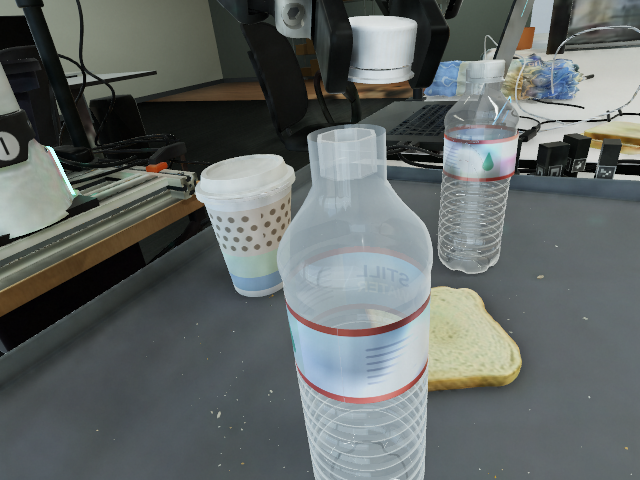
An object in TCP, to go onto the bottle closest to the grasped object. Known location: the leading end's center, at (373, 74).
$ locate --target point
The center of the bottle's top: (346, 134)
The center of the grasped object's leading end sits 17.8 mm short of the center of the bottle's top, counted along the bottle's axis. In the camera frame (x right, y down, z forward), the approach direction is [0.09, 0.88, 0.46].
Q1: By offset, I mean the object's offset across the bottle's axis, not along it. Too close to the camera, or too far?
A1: Too far.
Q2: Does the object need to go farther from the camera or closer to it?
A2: Closer to the camera, by 9.0 mm.
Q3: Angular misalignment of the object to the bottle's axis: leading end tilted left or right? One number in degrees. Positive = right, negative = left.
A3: -5
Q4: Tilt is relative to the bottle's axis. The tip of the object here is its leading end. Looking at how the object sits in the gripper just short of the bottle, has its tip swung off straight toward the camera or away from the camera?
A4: Its tip has swung 8° away from the camera.
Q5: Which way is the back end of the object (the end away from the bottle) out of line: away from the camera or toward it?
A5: Toward it
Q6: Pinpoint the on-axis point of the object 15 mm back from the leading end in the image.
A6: (377, 25)
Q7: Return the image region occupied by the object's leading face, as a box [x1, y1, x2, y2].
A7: [334, 65, 414, 85]
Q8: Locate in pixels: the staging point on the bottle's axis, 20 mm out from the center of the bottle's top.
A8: (342, 73)
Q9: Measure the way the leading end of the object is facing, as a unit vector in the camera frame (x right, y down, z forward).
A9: [0.01, 0.81, 0.59]
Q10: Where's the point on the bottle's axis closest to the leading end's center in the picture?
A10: (342, 80)
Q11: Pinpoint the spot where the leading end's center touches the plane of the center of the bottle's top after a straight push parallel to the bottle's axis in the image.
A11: (375, 126)
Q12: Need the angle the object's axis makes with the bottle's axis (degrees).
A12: 9°
